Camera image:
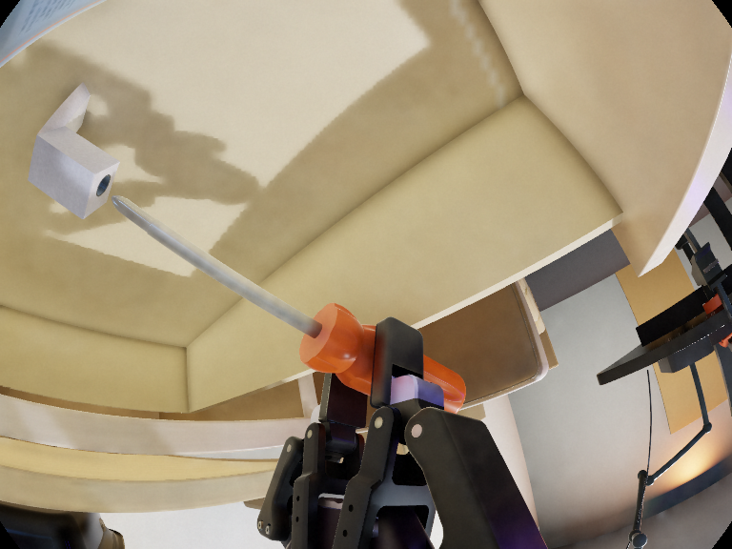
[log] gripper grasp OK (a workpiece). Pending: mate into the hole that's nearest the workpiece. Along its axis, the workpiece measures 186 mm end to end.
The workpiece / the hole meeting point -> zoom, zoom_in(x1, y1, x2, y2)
zoom_in(50, 120, 180, 250)
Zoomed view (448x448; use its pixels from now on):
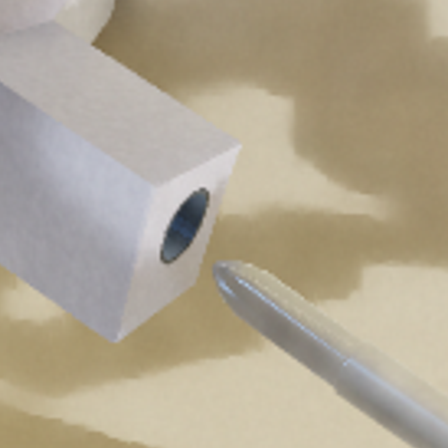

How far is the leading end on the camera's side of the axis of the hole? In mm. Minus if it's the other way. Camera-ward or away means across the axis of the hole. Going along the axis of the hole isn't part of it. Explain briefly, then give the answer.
Leading end at [214, 265], hole at [184, 226]
Gap along the axis ≈ 8.7 mm
Pushed straight in, it lands at [160, 230]
Its miss has a component of 19.0 px towards the camera
Scale that way ≈ 3.13 px/mm
Offset = 19.0 / 3.13 = 6.1 mm
Answer: 6.1

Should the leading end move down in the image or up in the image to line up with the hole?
Up

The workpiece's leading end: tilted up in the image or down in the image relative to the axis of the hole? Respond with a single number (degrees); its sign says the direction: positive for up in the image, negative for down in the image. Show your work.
Leading end at [214, 265]
30 mm back along its center line: [409, 408]
If it were straight, that would be at [421, 393]
The difference has a component of 18.1 px down in the image
At about 9.23 px/mm, that's 18.1 / 9.23 = 2.0 mm
Its rear end leans asin(2.0 / 30) = 4° that way, so its leading end points up in the image
Answer: 4

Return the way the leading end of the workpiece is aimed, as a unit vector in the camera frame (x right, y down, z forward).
[-0.76, -0.52, -0.39]

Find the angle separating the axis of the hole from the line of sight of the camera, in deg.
67

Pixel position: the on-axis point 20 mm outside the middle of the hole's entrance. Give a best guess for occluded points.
[308, 305]

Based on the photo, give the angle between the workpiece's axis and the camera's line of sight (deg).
65
